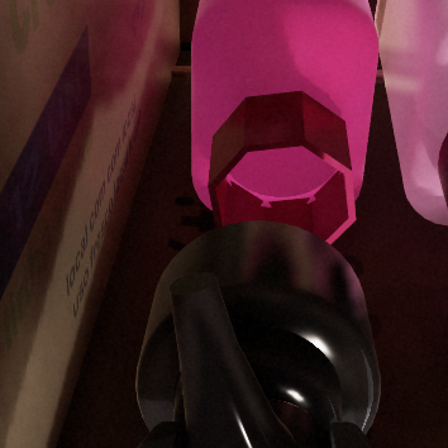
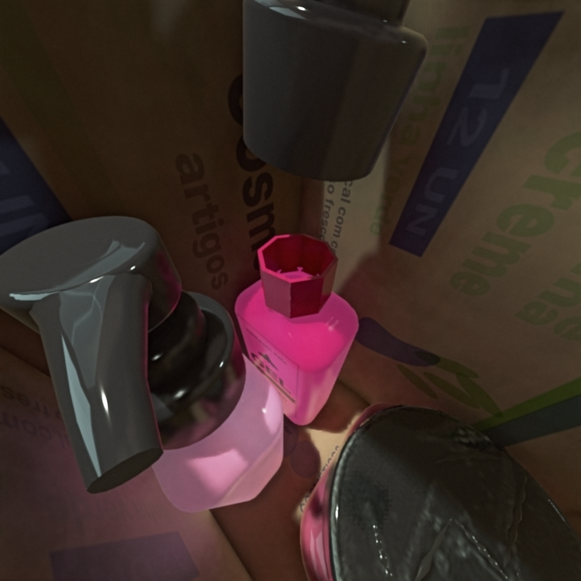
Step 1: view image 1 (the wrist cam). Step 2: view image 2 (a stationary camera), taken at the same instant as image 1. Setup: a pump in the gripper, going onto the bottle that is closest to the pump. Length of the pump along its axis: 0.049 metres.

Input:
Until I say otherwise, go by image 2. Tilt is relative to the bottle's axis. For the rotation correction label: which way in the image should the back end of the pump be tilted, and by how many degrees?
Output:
Left, 10°
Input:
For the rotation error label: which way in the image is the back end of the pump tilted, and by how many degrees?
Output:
Right, 10°
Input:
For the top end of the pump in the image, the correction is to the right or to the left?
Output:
left
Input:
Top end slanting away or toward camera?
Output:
toward
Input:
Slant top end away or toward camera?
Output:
away
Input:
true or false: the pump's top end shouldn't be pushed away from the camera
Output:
false
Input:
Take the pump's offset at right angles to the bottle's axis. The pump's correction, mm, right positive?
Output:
-2.3 mm
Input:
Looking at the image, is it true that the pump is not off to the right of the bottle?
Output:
No
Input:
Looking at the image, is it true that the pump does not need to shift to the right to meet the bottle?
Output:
Yes
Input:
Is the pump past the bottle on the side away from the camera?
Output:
Yes
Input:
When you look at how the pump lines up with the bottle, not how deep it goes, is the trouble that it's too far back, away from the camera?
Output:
Yes
